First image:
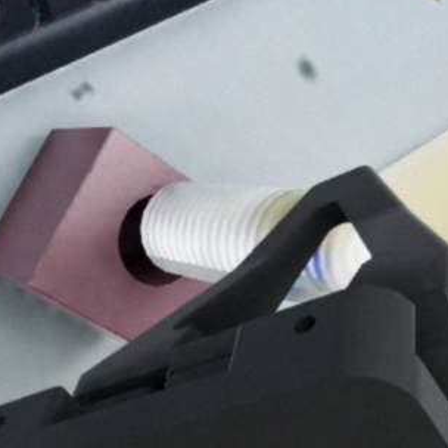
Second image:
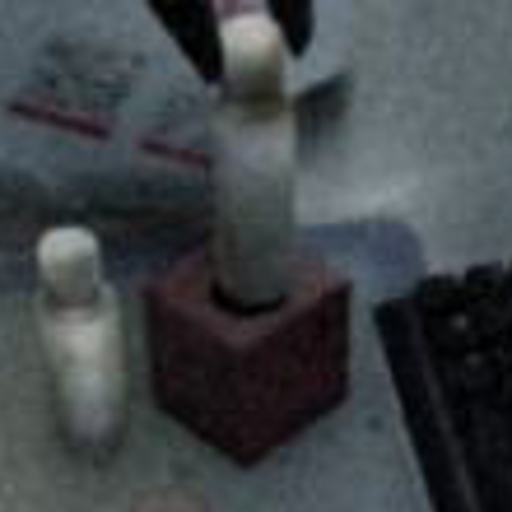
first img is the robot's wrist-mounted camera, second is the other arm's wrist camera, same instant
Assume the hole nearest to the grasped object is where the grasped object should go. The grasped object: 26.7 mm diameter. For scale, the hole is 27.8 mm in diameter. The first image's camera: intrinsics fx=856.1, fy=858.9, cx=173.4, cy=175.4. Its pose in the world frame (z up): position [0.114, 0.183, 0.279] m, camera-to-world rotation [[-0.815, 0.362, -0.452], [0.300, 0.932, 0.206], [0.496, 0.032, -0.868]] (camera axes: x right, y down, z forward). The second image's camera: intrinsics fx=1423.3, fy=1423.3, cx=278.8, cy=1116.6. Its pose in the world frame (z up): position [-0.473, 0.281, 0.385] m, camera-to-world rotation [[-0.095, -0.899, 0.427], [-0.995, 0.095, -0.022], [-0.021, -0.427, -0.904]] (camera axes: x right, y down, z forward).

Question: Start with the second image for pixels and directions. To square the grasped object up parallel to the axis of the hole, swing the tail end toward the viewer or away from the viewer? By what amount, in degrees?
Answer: Away, 1 deg
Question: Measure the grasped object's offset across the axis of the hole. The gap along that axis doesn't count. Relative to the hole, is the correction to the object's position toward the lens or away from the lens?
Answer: Away from the lens
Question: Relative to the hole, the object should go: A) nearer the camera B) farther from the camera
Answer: B
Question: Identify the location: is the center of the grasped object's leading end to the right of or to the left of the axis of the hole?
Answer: Right
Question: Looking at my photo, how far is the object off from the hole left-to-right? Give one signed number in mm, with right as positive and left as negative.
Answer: +3.1 mm
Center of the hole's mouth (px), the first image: (160, 239)
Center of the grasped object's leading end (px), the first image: (177, 227)
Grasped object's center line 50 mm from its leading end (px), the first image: (281, 242)
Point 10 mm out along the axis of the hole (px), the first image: (176, 243)
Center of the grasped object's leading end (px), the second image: (257, 282)
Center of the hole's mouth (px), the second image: (249, 291)
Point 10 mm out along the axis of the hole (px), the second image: (248, 264)
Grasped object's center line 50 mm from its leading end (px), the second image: (252, 134)
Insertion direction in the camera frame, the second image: [0.02, 0.43, 0.90]
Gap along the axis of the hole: 0.0057 m
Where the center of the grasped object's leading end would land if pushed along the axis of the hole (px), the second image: (258, 298)
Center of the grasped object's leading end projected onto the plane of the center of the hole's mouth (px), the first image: (167, 225)
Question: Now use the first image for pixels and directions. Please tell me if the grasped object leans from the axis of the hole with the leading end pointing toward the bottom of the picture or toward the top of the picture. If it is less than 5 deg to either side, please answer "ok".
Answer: ok
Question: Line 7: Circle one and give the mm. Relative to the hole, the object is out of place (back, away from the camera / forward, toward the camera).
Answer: Back, away from the camera, 1.8 mm
